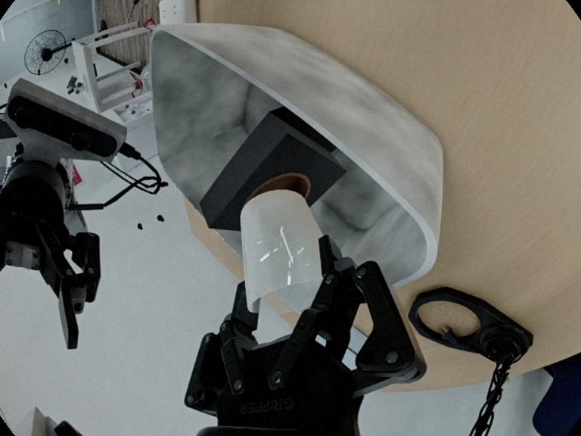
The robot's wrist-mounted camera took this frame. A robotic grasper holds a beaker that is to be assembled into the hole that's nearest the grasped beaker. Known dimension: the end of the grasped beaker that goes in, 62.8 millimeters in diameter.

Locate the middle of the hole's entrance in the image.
[277, 201]
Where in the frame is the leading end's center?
[273, 213]
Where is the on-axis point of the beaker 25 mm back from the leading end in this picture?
[280, 236]
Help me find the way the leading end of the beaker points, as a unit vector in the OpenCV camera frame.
[-0.25, -0.79, 0.56]
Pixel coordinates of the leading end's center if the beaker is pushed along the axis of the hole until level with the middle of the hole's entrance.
[269, 205]
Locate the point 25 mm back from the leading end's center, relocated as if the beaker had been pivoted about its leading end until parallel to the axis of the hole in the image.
[287, 235]
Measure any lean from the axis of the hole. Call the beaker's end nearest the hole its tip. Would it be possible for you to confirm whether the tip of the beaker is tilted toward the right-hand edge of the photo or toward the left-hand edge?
It is tilted toward the right-hand edge.
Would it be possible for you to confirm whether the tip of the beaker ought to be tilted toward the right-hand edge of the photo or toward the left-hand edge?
It ought to be tilted toward the left-hand edge.
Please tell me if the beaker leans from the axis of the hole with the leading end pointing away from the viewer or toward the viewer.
Away
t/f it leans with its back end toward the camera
true
